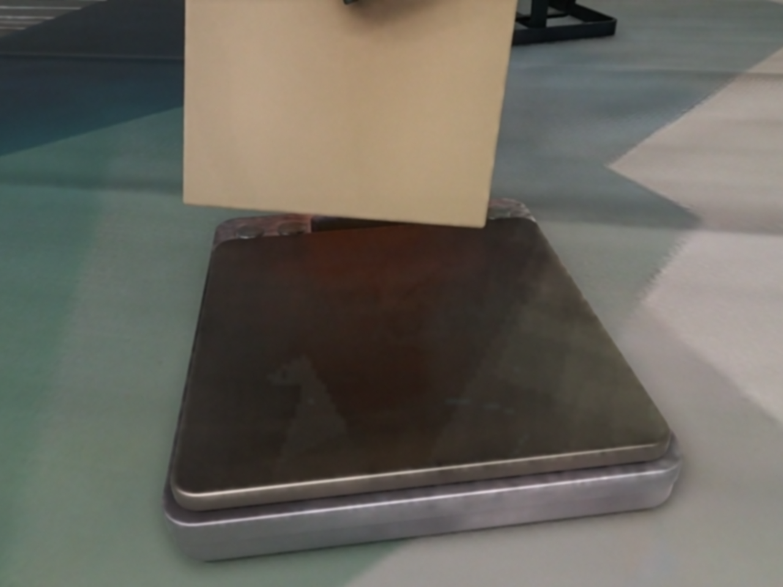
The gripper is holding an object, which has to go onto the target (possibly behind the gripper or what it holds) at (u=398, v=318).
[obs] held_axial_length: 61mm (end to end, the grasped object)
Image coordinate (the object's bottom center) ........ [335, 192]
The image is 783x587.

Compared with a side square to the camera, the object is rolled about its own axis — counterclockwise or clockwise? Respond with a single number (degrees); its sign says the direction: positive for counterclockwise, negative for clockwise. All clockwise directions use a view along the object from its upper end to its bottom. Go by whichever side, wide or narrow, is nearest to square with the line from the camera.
2
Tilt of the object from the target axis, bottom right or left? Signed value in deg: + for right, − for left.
-8
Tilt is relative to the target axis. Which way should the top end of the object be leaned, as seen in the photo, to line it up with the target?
Left
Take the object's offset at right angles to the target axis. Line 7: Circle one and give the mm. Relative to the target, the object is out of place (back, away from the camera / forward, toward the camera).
Back, away from the camera, 10 mm
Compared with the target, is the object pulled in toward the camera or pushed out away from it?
Pushed out
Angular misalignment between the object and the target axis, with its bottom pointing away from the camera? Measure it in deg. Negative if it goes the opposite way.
-16
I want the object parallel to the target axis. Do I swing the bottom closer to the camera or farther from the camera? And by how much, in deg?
farther, 16 degrees
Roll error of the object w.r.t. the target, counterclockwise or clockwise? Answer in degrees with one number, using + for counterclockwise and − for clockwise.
-2
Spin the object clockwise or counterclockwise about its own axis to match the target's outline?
counterclockwise
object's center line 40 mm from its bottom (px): [349, 12]
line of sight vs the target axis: 54 degrees
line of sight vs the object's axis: 80 degrees
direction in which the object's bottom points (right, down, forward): [-0.10, 0.95, 0.30]
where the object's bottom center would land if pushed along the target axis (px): [344, 298]
